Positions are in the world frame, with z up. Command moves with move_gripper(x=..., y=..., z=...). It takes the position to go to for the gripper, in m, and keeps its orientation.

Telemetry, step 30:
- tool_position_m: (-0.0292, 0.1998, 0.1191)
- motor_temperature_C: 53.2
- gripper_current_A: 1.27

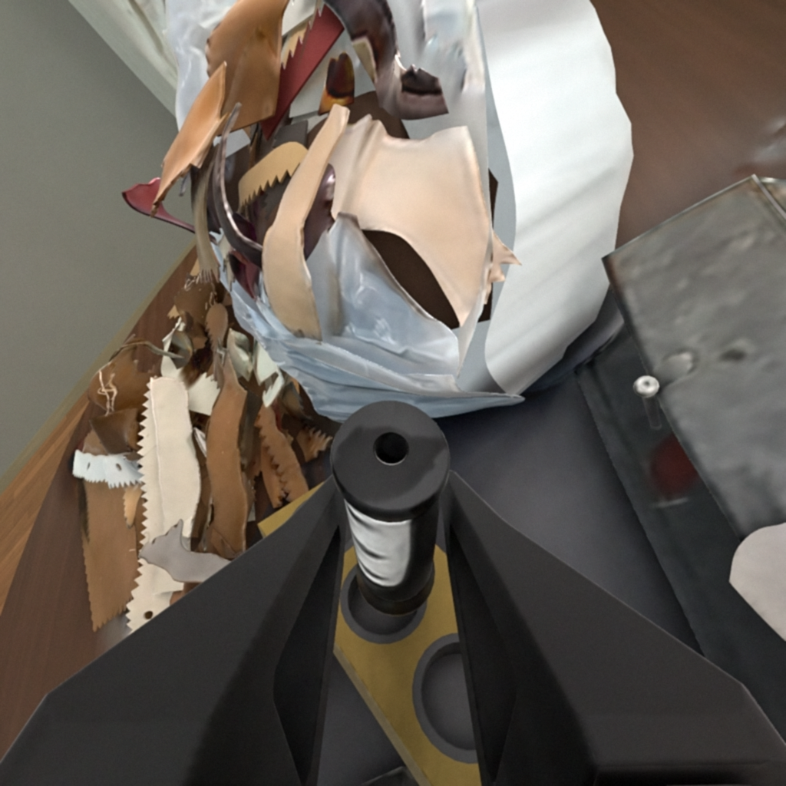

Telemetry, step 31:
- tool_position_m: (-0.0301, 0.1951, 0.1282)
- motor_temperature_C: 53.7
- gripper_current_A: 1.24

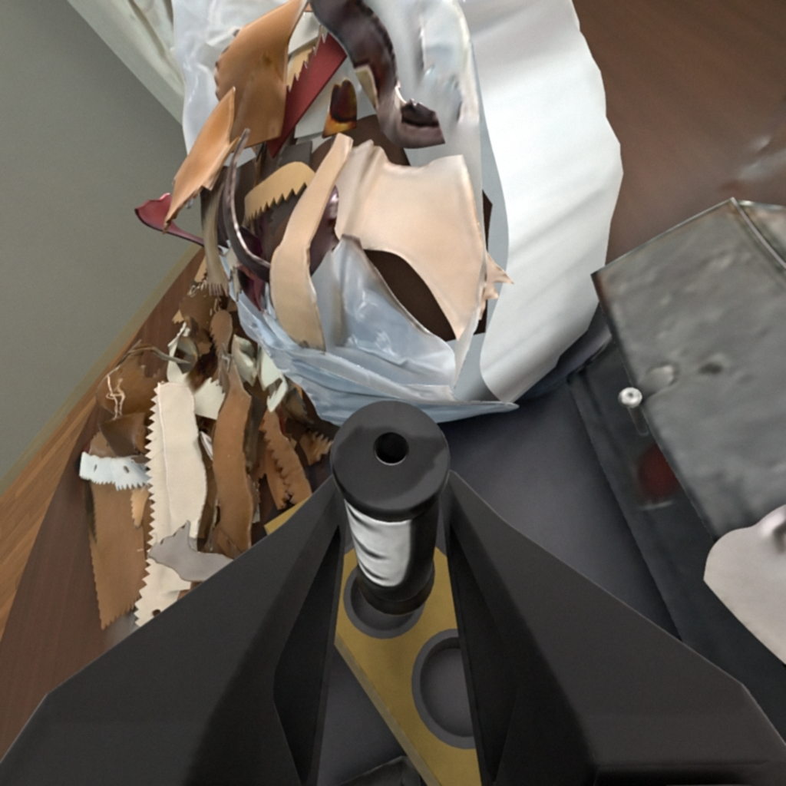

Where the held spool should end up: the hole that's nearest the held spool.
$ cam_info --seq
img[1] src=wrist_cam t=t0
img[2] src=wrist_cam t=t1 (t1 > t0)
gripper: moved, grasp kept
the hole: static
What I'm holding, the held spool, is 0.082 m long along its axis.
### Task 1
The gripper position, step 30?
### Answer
(-0.0292, 0.1998, 0.1191)
